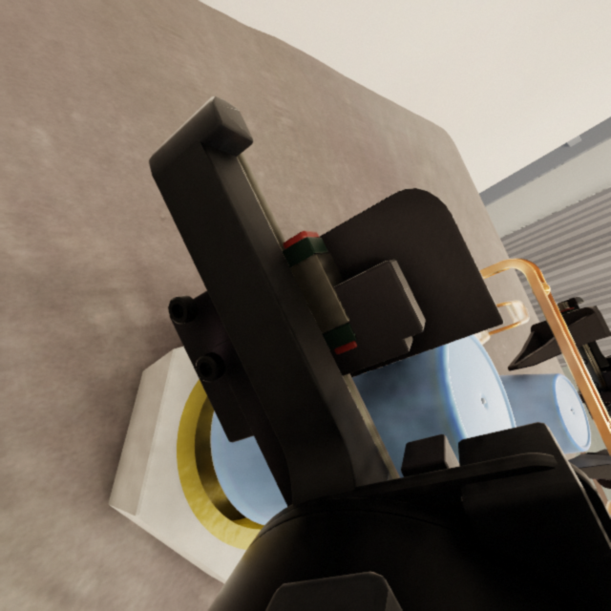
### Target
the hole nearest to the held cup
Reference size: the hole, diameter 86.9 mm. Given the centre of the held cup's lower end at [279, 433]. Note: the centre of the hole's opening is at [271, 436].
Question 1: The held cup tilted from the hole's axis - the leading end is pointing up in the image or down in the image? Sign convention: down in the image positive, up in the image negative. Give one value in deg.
1
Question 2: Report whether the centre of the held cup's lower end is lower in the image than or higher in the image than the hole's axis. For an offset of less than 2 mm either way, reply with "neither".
neither
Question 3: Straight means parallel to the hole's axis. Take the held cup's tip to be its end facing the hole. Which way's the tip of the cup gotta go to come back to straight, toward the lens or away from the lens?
Away
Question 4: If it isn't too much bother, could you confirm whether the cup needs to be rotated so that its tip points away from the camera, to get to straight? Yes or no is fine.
Yes
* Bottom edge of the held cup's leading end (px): [287, 523]
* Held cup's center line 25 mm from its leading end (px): [312, 428]
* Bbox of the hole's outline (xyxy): [194, 359, 328, 529]
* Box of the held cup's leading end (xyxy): [209, 357, 331, 525]
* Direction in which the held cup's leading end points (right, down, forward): [-0.70, 0.34, 0.63]
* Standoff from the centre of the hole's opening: 8.7 mm
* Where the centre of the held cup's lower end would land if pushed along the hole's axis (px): [270, 434]
